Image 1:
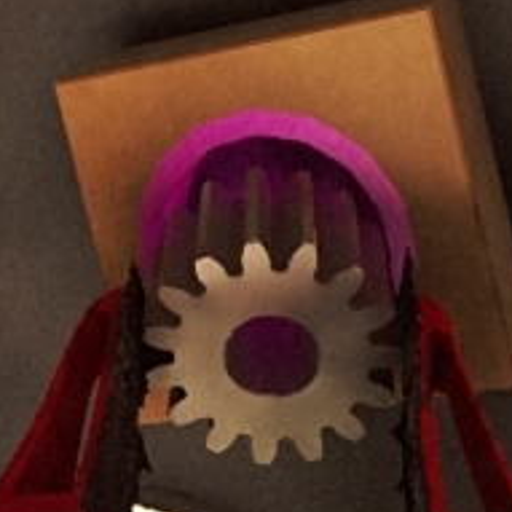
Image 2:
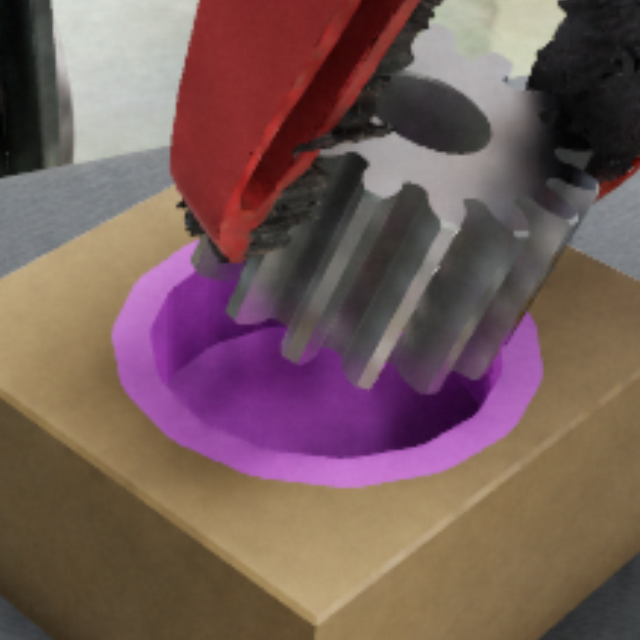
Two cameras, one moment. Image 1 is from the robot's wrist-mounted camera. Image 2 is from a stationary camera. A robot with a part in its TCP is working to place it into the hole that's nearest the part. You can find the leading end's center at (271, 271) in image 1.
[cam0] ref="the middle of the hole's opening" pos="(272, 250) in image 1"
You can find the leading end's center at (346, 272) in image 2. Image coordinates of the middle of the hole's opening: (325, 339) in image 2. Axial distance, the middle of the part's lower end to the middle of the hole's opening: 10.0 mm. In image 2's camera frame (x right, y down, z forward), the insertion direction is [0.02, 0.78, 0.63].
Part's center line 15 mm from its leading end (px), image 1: (271, 320)
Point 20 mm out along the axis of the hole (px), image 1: (243, 288)
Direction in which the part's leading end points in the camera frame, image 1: [0.08, -0.30, 0.95]
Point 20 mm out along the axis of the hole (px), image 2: (334, 209)
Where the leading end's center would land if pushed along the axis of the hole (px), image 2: (342, 335)
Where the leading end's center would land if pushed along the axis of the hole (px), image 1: (284, 253)
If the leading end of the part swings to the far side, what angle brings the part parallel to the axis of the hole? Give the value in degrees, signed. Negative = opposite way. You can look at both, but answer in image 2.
-1
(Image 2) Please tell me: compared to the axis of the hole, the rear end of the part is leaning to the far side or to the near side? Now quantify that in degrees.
Near side, 1°
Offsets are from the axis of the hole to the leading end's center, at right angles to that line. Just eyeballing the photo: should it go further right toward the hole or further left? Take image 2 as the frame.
It should go further left.
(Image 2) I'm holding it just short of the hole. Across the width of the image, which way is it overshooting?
To the right.
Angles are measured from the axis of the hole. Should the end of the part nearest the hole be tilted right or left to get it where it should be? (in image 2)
right
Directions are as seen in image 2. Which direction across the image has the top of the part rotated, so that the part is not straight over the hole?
Right
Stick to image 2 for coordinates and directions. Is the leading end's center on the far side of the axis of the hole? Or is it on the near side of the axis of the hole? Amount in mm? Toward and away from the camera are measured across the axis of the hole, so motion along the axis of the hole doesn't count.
Far side, 1.1 mm
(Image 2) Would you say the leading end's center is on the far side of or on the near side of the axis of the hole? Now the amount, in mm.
Far side, 1.1 mm
